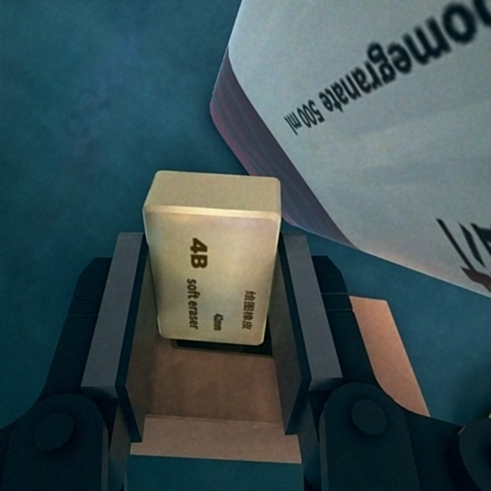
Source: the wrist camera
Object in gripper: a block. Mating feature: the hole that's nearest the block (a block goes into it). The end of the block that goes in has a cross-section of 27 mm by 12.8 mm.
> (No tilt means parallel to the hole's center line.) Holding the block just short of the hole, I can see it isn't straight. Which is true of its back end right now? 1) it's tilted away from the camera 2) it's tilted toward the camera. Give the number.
2
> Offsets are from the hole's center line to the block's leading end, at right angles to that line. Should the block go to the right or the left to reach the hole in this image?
The right
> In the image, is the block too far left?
Yes
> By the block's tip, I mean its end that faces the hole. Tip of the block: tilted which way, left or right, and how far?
10° to the right
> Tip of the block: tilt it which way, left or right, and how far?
10° to the left
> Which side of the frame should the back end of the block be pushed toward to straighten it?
Right
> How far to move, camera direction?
5.7 mm away from the camera.
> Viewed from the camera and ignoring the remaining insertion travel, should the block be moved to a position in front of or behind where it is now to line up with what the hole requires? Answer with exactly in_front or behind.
behind
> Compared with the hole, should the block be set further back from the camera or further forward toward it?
Further back
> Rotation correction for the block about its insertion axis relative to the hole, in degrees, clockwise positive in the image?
-5
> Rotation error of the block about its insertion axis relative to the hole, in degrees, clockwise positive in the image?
+5
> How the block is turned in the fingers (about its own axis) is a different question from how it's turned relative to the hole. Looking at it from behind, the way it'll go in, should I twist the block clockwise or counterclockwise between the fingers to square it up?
counterclockwise
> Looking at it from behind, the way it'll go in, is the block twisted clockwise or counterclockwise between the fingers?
clockwise
